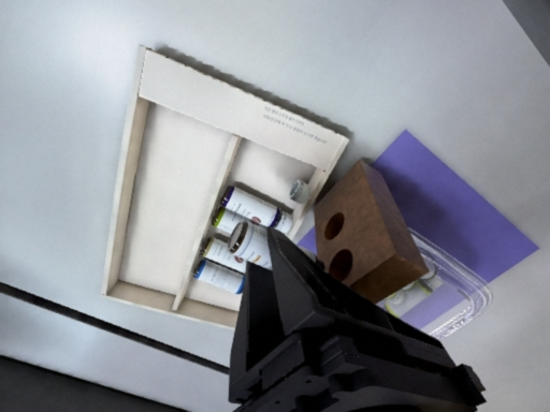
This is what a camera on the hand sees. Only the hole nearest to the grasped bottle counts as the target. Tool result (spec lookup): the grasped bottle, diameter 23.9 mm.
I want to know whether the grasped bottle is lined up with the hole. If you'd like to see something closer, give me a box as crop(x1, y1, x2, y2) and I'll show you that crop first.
crop(210, 170, 390, 350)
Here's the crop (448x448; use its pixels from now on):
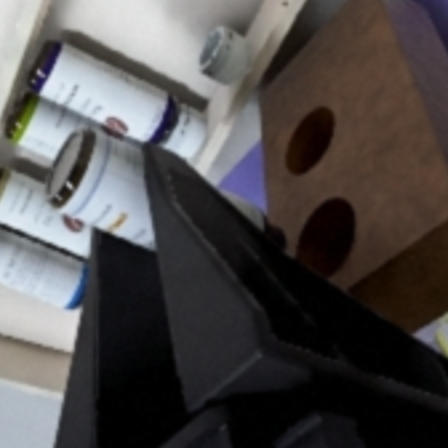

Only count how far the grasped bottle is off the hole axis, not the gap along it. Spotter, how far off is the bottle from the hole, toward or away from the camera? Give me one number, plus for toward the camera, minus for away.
-3 mm

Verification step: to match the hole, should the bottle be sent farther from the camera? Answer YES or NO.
NO

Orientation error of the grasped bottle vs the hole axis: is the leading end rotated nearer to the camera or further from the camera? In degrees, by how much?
5 degrees further

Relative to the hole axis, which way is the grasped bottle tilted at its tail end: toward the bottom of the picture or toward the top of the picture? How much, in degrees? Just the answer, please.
1 degree down

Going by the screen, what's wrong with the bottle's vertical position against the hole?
It's low

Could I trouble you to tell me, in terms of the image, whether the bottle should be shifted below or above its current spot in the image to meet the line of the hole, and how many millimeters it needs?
Above, 12 mm

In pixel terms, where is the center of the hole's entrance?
(324, 239)

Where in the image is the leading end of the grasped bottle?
(267, 254)

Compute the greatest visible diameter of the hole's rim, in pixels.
90

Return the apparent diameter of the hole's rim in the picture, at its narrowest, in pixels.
52

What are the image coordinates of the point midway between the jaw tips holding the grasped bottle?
(139, 178)

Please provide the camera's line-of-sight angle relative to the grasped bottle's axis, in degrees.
56

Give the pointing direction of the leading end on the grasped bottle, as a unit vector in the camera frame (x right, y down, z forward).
[0.83, 0.43, 0.34]

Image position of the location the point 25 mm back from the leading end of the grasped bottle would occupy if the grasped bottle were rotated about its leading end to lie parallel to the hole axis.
(198, 222)

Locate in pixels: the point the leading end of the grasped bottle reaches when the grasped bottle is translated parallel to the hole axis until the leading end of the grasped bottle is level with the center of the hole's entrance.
(304, 271)
